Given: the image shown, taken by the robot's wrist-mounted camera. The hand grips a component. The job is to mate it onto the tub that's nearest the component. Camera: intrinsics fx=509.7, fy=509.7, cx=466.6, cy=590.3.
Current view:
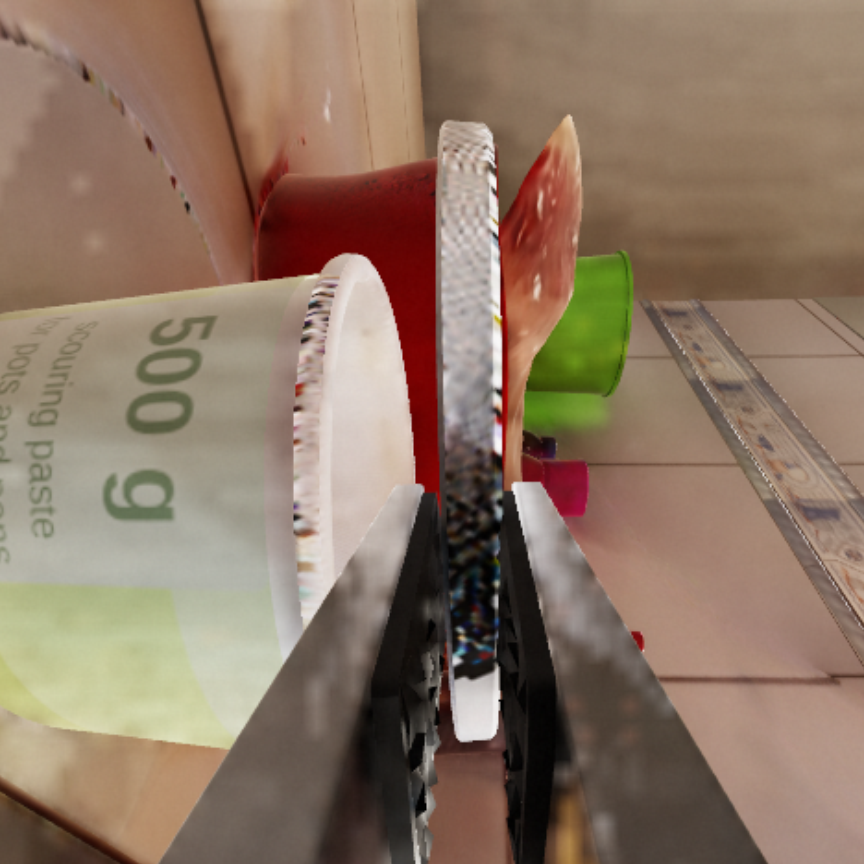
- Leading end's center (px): [456, 471]
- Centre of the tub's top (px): [393, 533]
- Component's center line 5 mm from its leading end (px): [477, 471]
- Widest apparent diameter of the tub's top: 523 px
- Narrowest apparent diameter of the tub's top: 94 px
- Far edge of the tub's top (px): [419, 524]
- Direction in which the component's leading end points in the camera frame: [-1.00, 0.02, 0.02]
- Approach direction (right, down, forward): [-1.00, 0.01, 0.02]
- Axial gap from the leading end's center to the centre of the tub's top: 17.2 mm
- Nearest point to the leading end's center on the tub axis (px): [458, 532]
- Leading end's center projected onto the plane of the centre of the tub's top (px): [386, 472]
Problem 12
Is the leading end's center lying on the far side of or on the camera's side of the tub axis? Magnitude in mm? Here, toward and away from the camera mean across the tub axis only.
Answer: Unclear from this view: somewhere between 16.0 mm to the camera's side and 4.0 mm to the camera's side. I'd look again from closer, or from another side.
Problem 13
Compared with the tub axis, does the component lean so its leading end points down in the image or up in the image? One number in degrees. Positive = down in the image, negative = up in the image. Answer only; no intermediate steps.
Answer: +1
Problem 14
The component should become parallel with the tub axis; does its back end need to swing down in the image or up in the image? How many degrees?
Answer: Down, 1°
